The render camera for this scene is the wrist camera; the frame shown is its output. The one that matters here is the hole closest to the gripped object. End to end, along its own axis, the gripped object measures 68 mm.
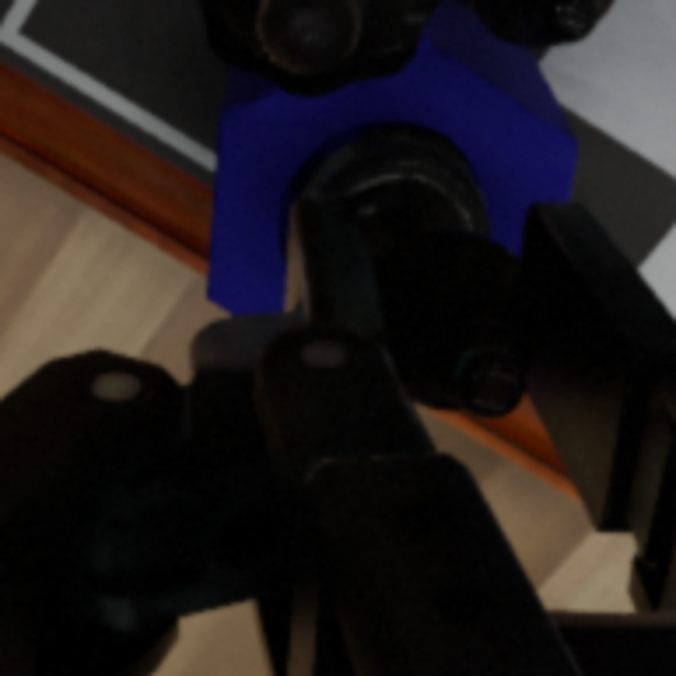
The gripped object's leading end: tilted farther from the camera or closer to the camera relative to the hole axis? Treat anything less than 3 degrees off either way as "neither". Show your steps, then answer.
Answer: Leading end at (392, 231)
50 mm back along its center line: (457, 332)
If it were straight, that would be at (411, 403)
The difference has a component of 62.9 px closer to the camera
At about 7.86 px/mm, that's 62.9 / 7.86 = 8.0 mm
Its tail end leans asin(8.0 / 50) = 9° that way, so its leading end points farther from the camera
So: farther
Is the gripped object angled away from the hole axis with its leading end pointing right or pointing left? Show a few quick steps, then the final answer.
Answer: Leading end at (392, 231)
50 mm back along its center line: (457, 332)
If it were straight, that would be at (411, 403)
The difference has a component of 52.7 px right
At about 8.98 px/mm, that's 52.7 / 8.98 = 5.9 mm
Its tail end leans asin(5.9 / 50) = 7° that way, so its leading end points left
So: left
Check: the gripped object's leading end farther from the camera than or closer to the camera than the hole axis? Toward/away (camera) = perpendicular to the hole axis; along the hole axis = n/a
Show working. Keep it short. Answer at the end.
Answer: Leading end at (392, 231), hole at (386, 225)
Gap along the axis ≈ 4.6 mm
Pushed straight in, it lands at (391, 219)
Its miss has a component of 6.0 px closer to the camera
Scale that way ≈ 6.14 px/mm
Offset = 6.0 / 6.14 = 1.0 mm
So: closer
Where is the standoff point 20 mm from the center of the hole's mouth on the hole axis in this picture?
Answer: (392, 282)
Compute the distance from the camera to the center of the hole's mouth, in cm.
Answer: 21.1 cm
